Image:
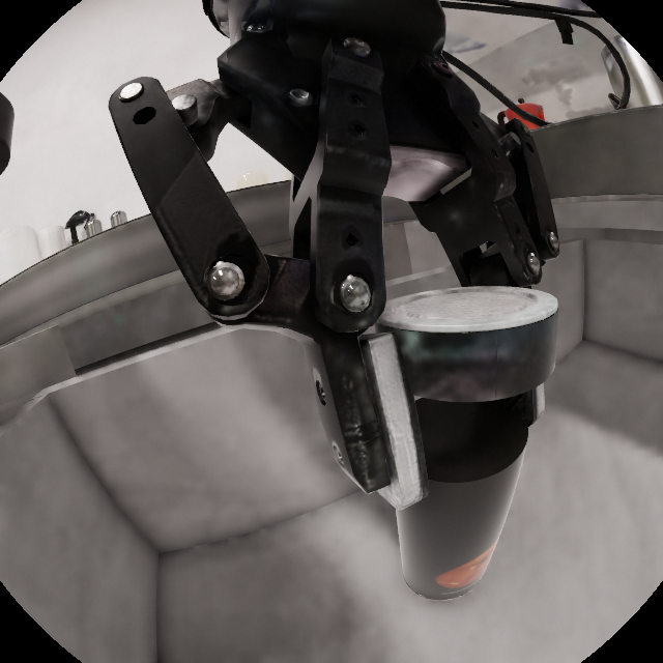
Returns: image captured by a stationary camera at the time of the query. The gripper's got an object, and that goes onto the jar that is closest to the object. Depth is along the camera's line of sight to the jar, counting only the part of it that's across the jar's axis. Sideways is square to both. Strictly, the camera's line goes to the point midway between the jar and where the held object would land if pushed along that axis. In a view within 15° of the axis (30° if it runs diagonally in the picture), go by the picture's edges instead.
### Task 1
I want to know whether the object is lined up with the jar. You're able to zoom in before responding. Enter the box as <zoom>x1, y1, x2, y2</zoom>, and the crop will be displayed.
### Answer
<zoom>340, 230, 660, 550</zoom>
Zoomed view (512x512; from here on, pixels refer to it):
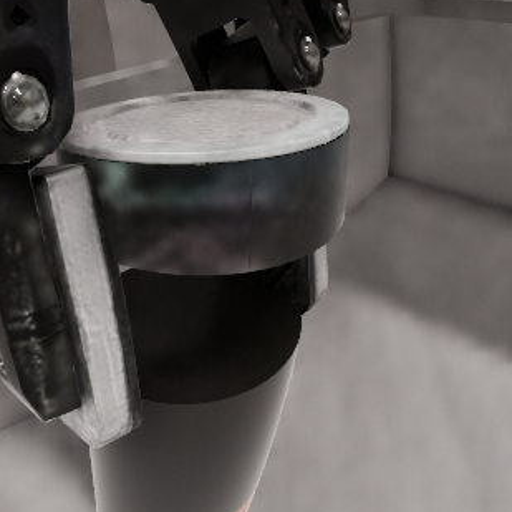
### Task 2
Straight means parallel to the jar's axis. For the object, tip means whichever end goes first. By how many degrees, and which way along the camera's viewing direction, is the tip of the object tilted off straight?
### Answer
4° toward the camera
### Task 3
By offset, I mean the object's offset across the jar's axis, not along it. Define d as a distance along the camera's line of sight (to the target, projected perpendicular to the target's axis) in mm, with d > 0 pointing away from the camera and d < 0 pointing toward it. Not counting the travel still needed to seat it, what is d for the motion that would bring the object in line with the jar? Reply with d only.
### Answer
4.2
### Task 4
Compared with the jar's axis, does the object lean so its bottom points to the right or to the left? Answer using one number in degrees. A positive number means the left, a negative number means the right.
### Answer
1
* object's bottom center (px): (203, 202)
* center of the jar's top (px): (188, 315)
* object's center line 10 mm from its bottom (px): (201, 132)
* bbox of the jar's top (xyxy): [74, 255, 300, 402]
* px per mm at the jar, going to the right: 5.7
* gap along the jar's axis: 23.4 mm
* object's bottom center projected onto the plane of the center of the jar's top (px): (202, 331)
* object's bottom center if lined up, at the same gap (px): (186, 191)
